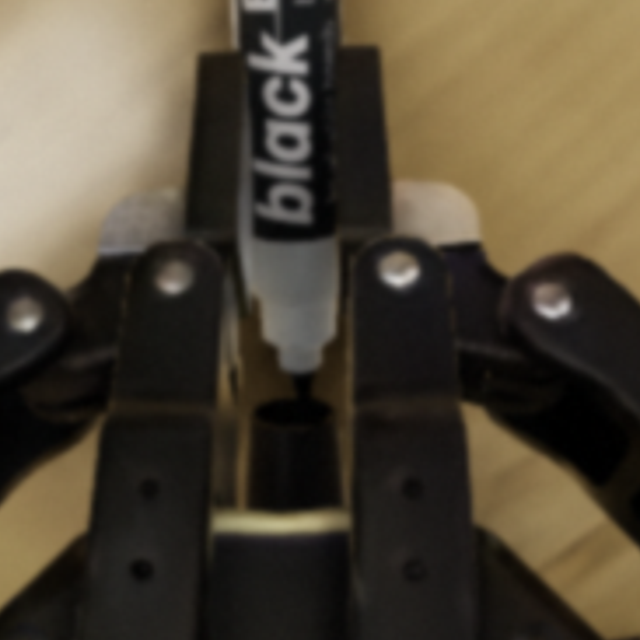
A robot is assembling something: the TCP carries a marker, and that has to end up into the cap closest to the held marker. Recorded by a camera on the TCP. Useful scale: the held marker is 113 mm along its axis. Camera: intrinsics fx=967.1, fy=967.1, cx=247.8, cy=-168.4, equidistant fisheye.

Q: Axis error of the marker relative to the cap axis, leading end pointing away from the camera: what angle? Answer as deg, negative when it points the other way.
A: +5
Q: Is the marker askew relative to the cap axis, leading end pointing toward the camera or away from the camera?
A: Away
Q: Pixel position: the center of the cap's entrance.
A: (293, 412)
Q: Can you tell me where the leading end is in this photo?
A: (302, 400)
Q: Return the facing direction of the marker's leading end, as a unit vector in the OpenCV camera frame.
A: [0.04, 0.99, -0.11]
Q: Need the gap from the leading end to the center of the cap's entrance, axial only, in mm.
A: 1.5 mm
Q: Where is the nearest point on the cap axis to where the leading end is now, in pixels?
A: (293, 404)
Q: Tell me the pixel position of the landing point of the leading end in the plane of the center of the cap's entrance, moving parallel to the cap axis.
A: (302, 408)
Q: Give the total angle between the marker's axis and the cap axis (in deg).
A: 5°
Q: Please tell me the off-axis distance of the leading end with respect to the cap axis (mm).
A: 2.2 mm
